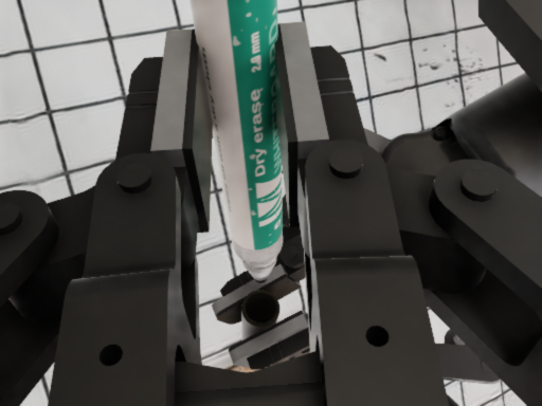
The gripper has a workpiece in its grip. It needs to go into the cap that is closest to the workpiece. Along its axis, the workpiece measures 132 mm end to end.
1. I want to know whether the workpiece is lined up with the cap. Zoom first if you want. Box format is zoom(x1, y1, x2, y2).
zoom(180, 200, 350, 370)
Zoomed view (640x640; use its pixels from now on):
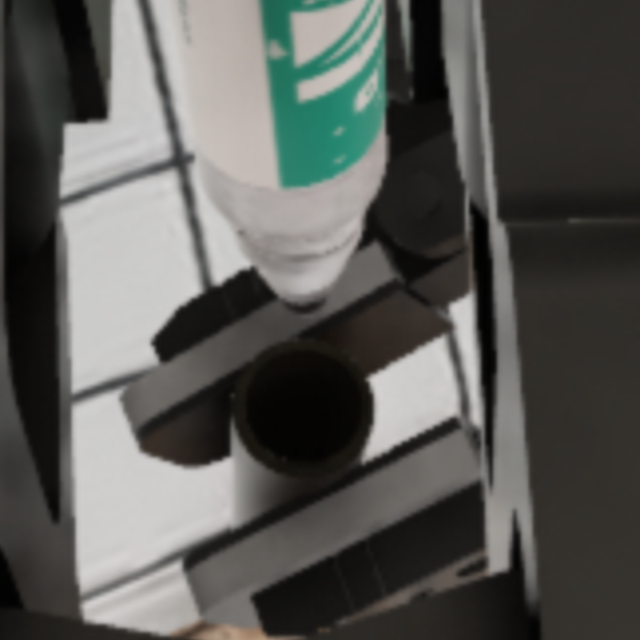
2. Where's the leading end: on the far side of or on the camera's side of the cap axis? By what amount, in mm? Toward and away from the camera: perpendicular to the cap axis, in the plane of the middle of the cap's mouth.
camera's side, 4.7 mm
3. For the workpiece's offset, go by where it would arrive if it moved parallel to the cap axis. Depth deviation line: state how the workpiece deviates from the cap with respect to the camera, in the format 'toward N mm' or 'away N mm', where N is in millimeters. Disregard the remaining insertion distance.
toward 4.7 mm
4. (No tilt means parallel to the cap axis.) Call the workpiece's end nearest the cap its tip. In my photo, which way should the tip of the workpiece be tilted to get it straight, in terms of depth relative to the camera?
Away from the camera
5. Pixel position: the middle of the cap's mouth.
(303, 405)
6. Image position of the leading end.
(306, 310)
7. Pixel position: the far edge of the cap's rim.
(311, 350)
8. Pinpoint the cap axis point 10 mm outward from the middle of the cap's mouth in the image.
(308, 372)
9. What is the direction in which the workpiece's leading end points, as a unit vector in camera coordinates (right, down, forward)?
[0.03, 0.56, 0.83]
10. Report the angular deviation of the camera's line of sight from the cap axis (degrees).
20°
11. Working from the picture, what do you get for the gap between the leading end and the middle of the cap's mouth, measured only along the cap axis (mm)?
37.9 mm
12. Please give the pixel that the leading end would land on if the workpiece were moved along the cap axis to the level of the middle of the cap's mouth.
(287, 444)
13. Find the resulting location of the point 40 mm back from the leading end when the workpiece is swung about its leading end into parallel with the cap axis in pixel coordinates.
(334, 110)
